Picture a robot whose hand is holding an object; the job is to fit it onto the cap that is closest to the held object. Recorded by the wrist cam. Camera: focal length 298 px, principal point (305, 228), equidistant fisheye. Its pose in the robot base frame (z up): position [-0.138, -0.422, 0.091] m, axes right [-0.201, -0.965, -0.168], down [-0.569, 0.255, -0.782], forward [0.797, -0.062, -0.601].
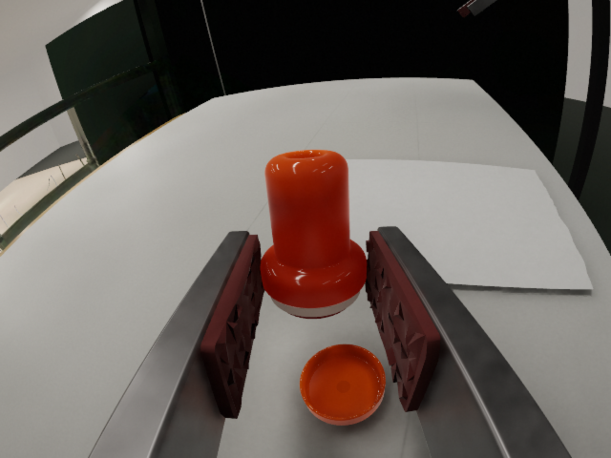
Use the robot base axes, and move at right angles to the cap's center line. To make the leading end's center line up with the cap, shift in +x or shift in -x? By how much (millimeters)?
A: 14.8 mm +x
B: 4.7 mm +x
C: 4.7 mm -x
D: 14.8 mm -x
D
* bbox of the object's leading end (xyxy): [273, 270, 358, 321]

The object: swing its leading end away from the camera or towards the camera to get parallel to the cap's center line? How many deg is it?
away, 13°

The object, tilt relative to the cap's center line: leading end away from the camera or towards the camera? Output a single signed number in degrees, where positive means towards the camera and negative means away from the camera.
+13
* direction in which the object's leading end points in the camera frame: [0.07, 0.91, 0.41]
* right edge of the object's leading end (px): (357, 288)

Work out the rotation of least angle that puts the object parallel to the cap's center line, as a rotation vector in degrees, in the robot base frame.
[-8, -12, 0]
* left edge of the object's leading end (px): (273, 297)
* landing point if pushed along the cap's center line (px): (326, 340)

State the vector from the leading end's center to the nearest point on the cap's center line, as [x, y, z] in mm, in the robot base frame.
[-14.8, -1.0, 0.0]
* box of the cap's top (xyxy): [299, 343, 385, 420]

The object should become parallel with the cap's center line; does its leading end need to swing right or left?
right

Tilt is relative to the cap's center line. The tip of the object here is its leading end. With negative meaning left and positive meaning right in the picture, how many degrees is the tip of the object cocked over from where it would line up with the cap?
-7°
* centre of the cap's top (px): (342, 379)
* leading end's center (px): (315, 293)

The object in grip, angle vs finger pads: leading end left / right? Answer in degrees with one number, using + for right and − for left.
+2
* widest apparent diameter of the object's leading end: 85 px
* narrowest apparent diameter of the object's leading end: 50 px

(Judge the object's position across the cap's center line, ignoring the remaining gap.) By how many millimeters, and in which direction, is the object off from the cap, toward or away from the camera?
14.7 mm away from the camera

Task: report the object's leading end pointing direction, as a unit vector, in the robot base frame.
[-0.21, 0.14, -0.97]
